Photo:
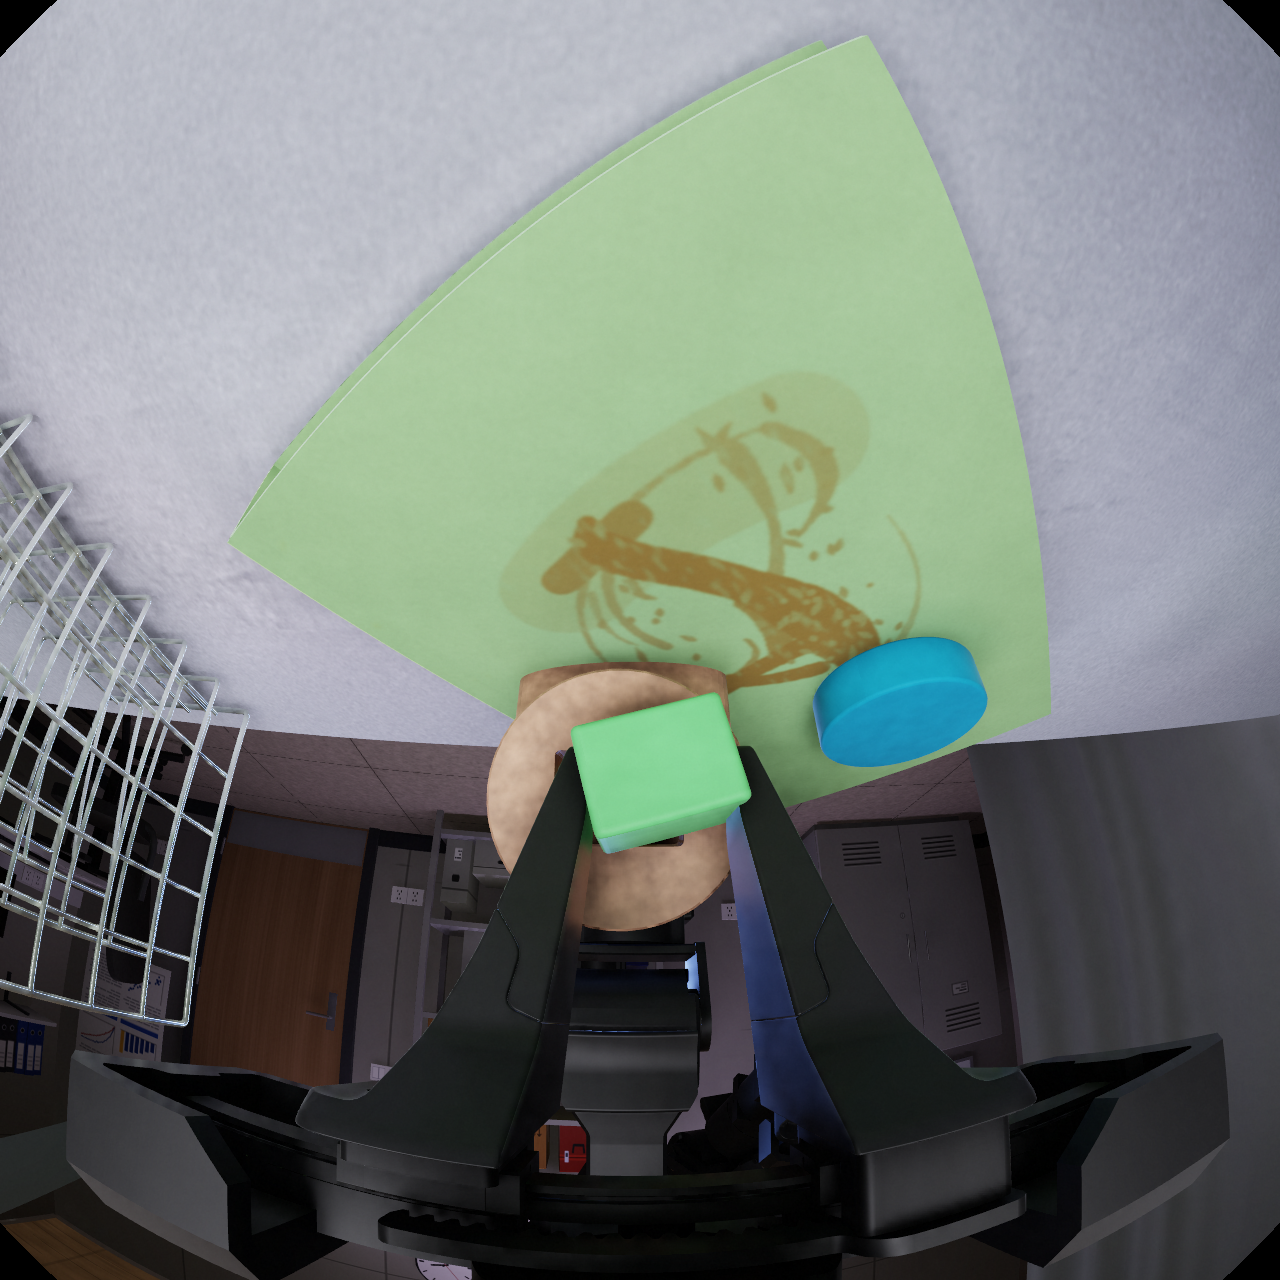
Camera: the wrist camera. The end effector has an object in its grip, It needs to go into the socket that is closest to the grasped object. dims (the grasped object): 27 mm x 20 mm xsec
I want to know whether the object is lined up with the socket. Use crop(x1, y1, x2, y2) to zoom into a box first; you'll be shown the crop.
crop(510, 670, 830, 990)
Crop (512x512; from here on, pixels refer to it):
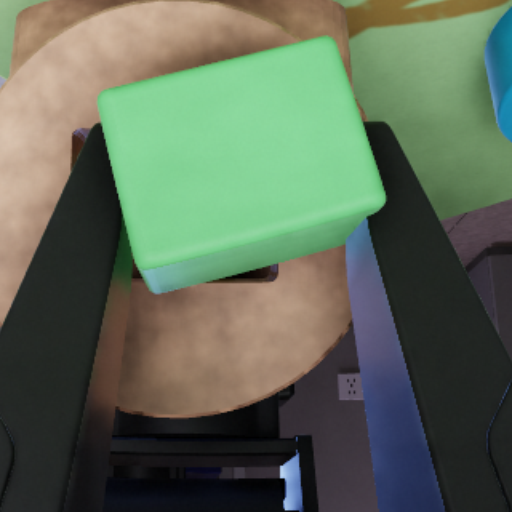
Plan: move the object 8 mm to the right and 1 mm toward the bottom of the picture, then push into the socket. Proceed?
Not yet. That move goes the wrong way. Swing the object's back end 8 degrees toward the bottom of the picture, pivoting on its leading end. Turn it 15 degrees clockwise, as seen from its back end. Shift the object 8 mm to the left and 1 mm toward the bottom of the picture. Then guide it straight in.
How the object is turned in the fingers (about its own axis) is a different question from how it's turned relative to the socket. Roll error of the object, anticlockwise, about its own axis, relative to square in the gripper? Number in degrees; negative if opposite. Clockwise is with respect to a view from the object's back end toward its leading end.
14
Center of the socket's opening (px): (173, 205)
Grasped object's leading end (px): (232, 198)
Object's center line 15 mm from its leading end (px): (236, 172)
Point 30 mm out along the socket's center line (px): (164, 192)
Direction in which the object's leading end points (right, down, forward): [-0.01, 0.44, 0.90]
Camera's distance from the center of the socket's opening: 12.8 cm
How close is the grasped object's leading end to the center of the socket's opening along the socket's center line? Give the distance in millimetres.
Unclear from nearly end-on: roughly 0 to 4 mm. A side view would help.
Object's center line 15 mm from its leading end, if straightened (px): (236, 191)
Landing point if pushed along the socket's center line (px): (232, 199)
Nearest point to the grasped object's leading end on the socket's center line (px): (173, 204)
